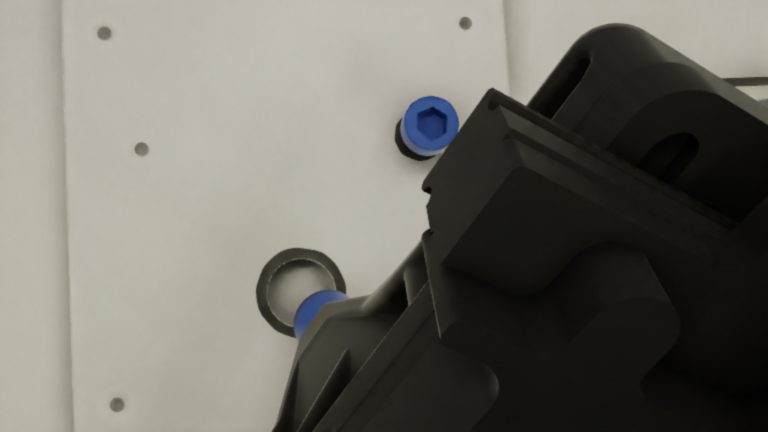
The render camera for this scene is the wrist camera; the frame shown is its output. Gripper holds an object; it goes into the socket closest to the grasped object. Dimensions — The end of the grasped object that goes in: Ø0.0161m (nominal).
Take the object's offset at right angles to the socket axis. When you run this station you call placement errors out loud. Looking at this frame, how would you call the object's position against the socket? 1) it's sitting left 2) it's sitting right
2
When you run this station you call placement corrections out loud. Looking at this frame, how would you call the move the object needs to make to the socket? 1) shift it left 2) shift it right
1
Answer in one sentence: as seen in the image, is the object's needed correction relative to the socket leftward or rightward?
Its needed correction is leftward.
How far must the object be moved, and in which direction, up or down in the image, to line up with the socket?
6.9 mm up
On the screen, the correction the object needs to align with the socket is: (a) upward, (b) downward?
(a) upward
